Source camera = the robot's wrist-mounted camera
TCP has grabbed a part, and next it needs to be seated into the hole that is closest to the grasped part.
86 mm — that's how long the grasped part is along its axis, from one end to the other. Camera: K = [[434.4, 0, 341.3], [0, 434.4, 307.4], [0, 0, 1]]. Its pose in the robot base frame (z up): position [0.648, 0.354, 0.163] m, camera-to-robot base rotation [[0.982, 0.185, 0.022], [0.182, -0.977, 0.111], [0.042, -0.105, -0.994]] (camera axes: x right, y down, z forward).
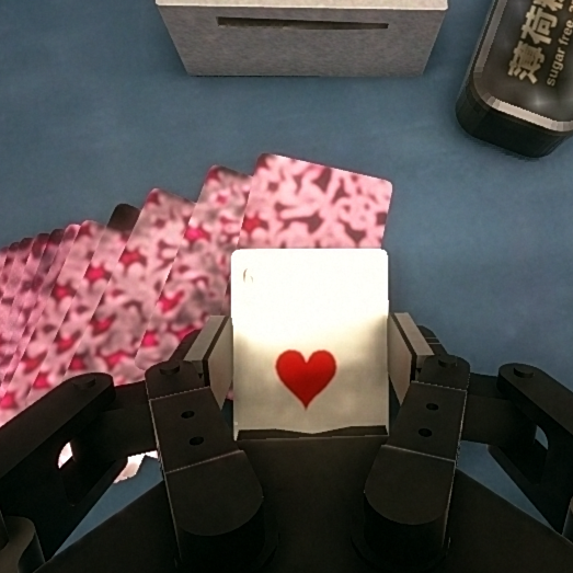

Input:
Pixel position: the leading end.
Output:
(310, 249)
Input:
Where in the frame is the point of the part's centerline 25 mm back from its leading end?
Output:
(311, 318)
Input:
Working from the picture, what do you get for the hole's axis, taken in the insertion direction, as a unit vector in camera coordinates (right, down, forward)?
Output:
[-0.03, -0.99, 0.10]
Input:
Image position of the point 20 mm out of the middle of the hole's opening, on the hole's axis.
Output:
(305, 78)
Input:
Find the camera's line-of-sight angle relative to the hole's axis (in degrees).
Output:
51
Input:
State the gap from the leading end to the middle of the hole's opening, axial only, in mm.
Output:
79.0
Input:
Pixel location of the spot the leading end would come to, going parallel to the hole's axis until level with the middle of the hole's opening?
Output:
(304, 45)
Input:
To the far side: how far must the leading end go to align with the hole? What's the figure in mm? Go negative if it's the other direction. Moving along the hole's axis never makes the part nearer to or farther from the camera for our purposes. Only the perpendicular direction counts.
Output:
-10.3
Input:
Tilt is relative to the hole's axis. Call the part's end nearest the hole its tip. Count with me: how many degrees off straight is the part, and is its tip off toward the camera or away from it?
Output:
8 degrees, toward the camera.
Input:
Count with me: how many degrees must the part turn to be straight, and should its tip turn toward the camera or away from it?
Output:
8 degrees, away from the camera.
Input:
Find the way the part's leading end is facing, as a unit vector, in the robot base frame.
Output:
[-0.20, 0.97, 0.14]
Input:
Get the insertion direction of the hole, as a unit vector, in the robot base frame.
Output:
[-0.21, 0.98, 0.00]
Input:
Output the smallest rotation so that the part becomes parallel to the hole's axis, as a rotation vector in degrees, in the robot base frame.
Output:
[-8, -2, 1]
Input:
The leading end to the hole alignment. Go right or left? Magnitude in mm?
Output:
0.2 mm left
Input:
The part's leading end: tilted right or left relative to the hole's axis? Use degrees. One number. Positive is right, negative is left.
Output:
1
